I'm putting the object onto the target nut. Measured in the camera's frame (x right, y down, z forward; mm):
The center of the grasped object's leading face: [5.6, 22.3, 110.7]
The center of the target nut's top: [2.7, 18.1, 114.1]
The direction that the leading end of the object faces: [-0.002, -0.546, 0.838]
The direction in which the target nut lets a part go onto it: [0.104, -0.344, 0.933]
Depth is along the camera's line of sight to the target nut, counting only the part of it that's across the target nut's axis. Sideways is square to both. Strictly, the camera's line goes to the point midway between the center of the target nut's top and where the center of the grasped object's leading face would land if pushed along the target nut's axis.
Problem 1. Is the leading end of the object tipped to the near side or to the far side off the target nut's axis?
Near side
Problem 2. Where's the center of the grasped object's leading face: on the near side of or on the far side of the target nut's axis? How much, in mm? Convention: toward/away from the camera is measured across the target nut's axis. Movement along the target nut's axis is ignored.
Far side, 2.3 mm
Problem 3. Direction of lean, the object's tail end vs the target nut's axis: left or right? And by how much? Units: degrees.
Right, 7°
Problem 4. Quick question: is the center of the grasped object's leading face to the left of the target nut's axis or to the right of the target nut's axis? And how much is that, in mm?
Right, 3.7 mm
